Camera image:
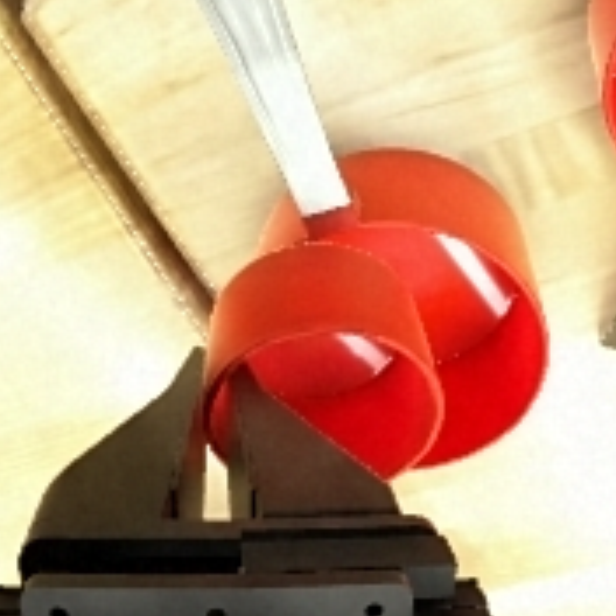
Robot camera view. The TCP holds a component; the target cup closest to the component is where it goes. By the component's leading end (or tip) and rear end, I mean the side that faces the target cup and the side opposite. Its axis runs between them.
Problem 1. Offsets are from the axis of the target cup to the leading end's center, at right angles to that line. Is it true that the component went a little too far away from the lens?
No

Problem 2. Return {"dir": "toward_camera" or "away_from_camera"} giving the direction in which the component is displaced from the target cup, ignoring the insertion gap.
{"dir": "toward_camera"}

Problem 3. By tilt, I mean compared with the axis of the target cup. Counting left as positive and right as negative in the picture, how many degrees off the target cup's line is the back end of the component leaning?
-10°

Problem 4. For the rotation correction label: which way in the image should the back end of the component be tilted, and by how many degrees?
Left, 10°

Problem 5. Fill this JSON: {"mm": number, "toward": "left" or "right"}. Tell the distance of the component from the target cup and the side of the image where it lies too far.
{"mm": 20.7, "toward": "left"}

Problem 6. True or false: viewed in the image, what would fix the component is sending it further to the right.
True

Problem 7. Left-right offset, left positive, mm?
20.7 mm
